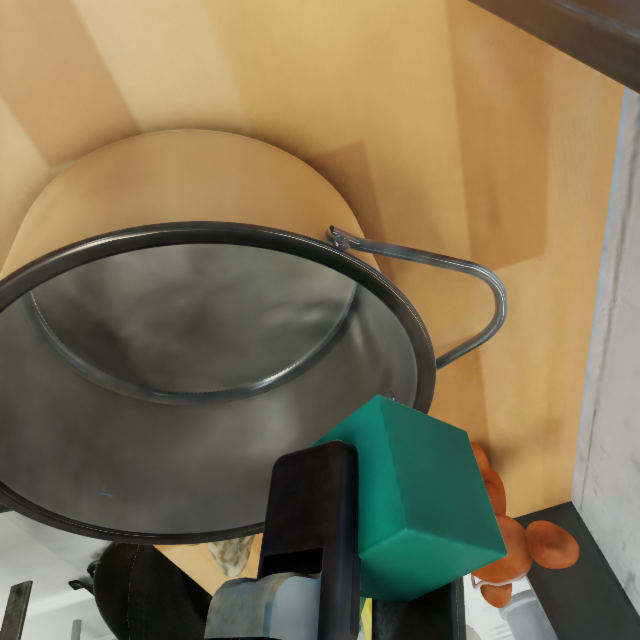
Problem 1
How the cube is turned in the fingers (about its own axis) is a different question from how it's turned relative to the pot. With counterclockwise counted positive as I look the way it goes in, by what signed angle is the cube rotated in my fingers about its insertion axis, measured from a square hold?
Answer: 8°
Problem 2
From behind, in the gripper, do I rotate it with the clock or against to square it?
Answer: with
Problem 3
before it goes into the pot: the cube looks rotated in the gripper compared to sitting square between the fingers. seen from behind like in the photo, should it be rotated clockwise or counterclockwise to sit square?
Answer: clockwise
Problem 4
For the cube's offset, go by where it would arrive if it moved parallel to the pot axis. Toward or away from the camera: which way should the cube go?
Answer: Away from the camera
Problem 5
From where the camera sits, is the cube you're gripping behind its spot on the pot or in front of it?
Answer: In front
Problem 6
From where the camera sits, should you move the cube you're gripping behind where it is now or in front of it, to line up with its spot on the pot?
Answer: Behind
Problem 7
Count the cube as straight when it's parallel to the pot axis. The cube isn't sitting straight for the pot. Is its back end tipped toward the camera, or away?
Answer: Away
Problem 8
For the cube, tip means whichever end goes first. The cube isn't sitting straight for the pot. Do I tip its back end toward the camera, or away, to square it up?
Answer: Toward
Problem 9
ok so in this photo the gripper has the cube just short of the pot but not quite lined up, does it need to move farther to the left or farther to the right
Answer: farther to the left
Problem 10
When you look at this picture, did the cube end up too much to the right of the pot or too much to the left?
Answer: right
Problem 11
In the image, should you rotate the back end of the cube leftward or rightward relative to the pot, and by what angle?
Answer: Rightward, 4°
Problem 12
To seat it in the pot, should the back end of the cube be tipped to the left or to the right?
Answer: right
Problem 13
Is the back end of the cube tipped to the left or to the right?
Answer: left
